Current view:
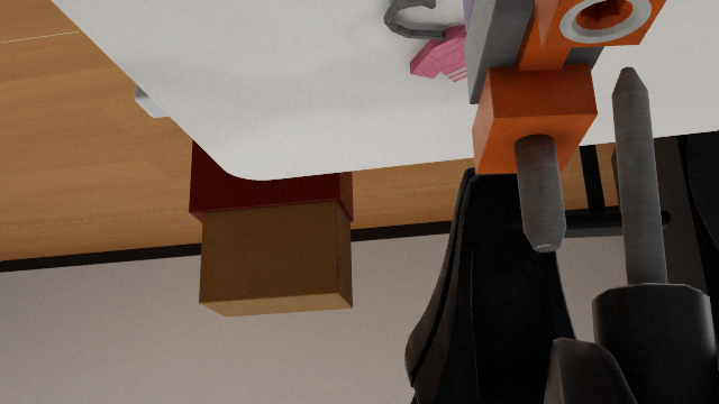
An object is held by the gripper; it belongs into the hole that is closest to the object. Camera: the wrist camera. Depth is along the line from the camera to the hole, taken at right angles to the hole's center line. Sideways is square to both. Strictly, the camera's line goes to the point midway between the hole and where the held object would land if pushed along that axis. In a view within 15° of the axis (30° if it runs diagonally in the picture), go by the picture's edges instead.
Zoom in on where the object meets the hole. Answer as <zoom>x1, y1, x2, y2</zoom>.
<zoom>419, 0, 719, 300</zoom>
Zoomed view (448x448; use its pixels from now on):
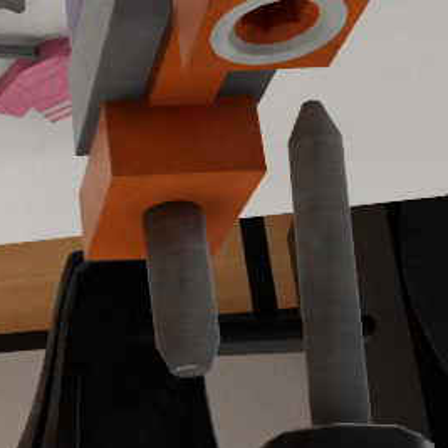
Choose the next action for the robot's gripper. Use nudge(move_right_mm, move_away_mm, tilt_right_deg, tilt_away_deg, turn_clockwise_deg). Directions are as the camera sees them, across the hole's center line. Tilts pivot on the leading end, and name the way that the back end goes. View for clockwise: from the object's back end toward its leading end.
nudge(-2.2, -7.5, 4, 0, 0)
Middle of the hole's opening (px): [277, 28]
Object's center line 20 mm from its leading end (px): [325, 261]
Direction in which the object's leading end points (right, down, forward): [0.04, -0.95, 0.32]
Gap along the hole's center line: 6.3 mm
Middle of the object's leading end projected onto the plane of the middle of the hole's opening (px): [302, 56]
